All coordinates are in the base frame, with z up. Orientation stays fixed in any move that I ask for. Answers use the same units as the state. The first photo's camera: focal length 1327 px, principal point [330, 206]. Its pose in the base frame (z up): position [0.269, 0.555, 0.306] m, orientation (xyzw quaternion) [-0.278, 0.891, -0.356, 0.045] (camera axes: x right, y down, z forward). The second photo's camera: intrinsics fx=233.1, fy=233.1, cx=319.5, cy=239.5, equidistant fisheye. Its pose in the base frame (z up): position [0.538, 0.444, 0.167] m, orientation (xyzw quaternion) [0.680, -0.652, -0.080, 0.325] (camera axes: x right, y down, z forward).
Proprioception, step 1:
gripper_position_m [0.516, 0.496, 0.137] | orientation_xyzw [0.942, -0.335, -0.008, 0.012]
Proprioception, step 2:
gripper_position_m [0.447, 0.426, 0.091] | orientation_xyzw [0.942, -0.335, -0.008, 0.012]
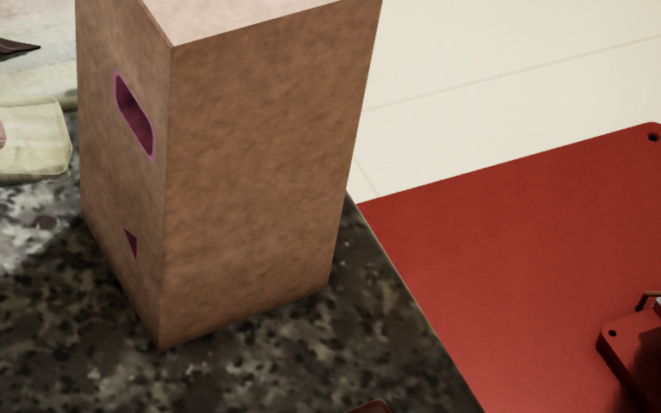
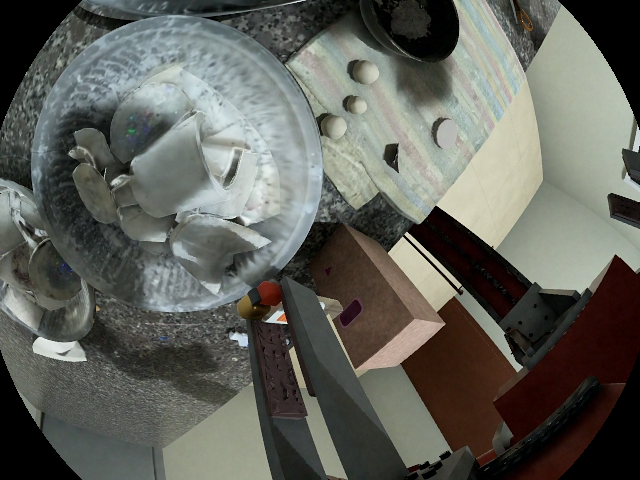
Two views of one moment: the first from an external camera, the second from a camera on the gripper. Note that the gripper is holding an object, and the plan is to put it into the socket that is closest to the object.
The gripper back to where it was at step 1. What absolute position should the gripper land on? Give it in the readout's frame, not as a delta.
[0.516, 0.496, 0.137]
